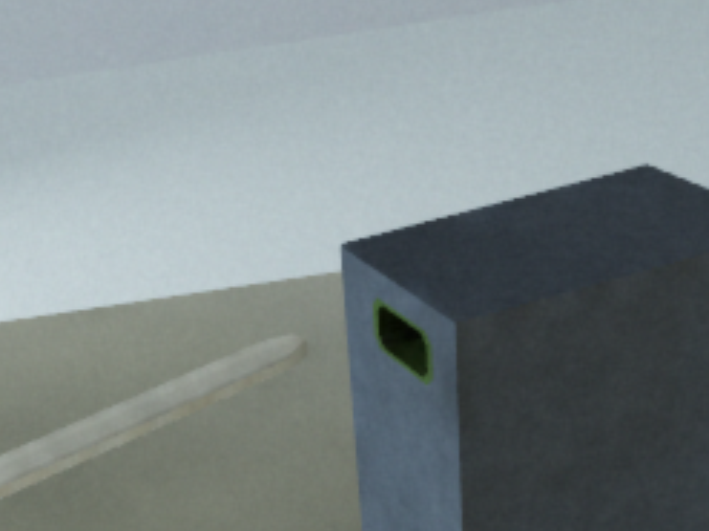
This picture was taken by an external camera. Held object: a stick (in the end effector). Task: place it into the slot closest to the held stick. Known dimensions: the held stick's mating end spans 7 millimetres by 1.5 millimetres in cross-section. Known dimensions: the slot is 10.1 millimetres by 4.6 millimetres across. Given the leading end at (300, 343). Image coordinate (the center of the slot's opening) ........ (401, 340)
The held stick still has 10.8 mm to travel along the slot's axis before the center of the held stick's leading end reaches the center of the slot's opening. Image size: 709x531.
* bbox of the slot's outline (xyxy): [377, 306, 427, 376]
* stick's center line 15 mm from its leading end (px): (159, 406)
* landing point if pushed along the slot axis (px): (405, 314)
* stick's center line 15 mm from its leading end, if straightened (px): (147, 385)
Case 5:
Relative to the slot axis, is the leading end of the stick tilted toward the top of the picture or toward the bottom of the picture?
up
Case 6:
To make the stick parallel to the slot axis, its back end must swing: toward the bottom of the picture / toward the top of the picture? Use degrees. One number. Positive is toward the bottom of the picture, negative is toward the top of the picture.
-8
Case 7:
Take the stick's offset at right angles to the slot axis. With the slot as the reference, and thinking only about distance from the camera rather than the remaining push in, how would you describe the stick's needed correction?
Further from the camera
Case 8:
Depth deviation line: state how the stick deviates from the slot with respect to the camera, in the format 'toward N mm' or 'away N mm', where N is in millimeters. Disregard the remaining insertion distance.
toward 2 mm
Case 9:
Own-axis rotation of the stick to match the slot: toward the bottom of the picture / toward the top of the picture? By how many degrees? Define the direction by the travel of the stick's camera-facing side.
8 degrees down
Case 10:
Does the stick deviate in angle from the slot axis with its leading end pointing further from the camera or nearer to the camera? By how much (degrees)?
5 degrees further
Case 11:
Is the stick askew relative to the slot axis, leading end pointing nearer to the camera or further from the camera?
further
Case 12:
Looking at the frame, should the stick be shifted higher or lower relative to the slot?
Lower
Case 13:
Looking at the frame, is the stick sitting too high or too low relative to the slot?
Too high
